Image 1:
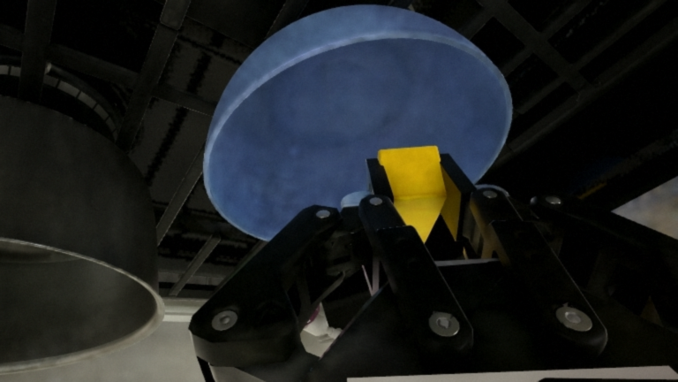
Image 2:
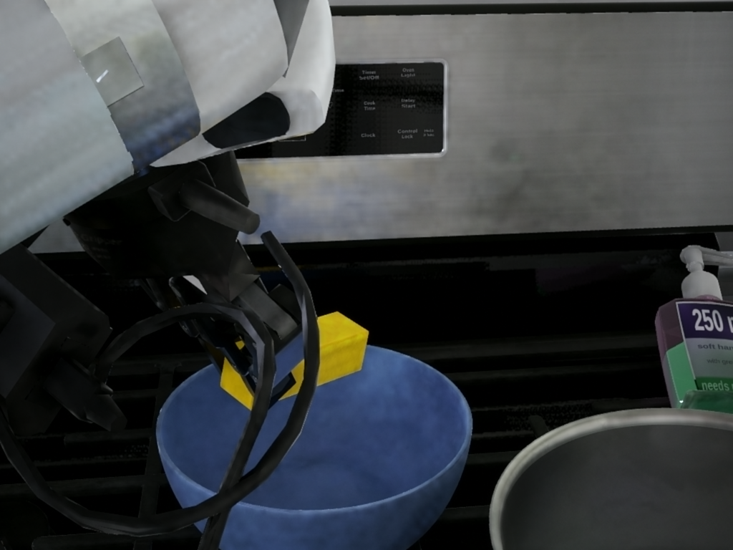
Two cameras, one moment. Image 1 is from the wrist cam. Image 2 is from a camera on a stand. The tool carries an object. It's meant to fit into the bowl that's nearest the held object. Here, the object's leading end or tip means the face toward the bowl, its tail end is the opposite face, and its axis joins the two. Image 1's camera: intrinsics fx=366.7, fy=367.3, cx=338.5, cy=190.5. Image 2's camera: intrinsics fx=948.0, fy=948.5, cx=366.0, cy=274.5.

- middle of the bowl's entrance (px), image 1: [362, 172]
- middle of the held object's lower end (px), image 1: [396, 190]
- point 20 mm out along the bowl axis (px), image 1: [371, 200]
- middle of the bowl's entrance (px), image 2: [315, 415]
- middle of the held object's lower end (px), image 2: [293, 378]
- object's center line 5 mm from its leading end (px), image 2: [294, 370]
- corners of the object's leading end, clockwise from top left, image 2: [219, 386], [330, 349], [361, 370], [250, 411]
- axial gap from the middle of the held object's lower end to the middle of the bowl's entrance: 18.4 mm
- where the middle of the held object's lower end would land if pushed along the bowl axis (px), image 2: [294, 407]
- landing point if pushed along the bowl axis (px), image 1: [387, 164]
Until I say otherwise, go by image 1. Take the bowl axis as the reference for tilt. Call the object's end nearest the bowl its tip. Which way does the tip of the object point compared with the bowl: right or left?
Right
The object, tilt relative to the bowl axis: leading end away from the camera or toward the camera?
toward
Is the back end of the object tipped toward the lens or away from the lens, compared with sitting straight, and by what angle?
Away from the lens, 5°
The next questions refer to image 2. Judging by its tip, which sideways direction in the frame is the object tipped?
Left
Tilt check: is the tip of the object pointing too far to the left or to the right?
left
